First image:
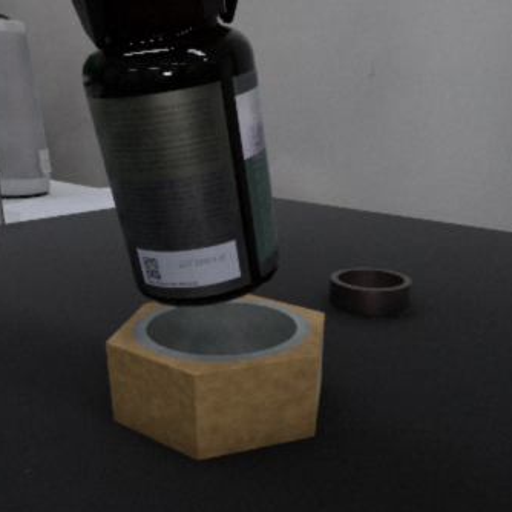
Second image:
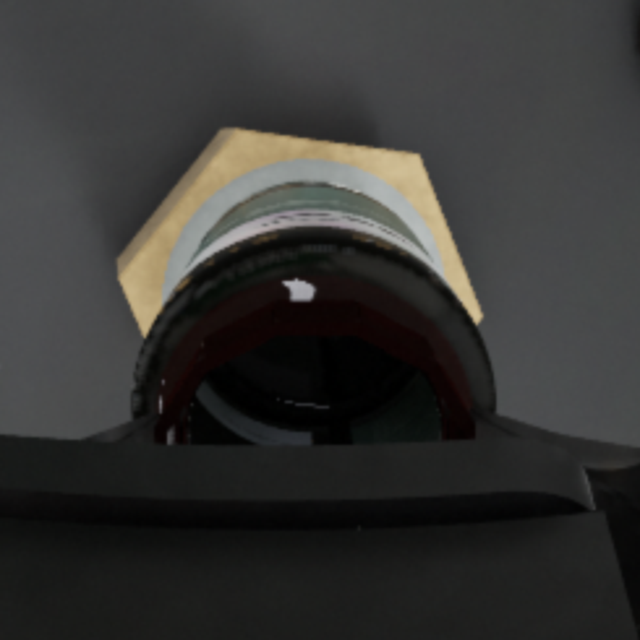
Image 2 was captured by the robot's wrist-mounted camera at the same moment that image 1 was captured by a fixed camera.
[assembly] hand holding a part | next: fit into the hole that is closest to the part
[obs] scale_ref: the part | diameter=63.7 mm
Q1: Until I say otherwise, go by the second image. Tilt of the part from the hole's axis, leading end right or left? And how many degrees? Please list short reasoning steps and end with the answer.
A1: Leading end at (310, 302)
50 mm back along its center line: (312, 356)
If it were straight, that would be at (359, 341)
The difference has a component of 45.8 px left
At about 4.74 px/mm, that's 45.8 / 4.74 = 9.7 mm
Its back end leans asin(9.7 / 50) = 11° that way, so its leading end points right
Answer: Right, 11 degrees
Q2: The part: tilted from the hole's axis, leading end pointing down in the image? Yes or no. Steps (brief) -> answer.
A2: Leading end at (310, 302)
50 mm back along its center line: (312, 356)
If it were straight, that would be at (359, 341)
The difference has a component of 14.0 px down in the image
At about 4.6 px/mm, that's 14.0 / 4.6 = 3.0 mm
Its back end leans asin(3.0 / 50) = 3° that way, so its leading end points up in the image
Answer: No
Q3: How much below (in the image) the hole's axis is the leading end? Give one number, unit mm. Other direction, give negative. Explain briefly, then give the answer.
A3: Leading end at (310, 302), hole at (307, 301)
Gap along the axis ≈ 22.2 mm
Pushed straight in, it lands at (294, 289)
Its miss has a component of 12.4 px up in the image
Scale that way ≈ 3.49 px/mm
Offset = 12.4 / 3.49 = 3.6 mm
Answer: -3.6
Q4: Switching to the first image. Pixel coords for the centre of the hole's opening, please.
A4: (221, 325)
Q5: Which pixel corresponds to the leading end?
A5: (209, 277)
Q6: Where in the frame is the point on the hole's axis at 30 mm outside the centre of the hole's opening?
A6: (220, 260)
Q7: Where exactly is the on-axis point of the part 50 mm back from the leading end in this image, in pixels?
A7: (187, 162)
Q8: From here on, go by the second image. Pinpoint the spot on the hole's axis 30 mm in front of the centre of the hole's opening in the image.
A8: (331, 321)
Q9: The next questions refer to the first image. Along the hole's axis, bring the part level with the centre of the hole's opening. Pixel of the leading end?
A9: (211, 324)
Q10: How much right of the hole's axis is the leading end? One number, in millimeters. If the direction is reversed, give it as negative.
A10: -4.9
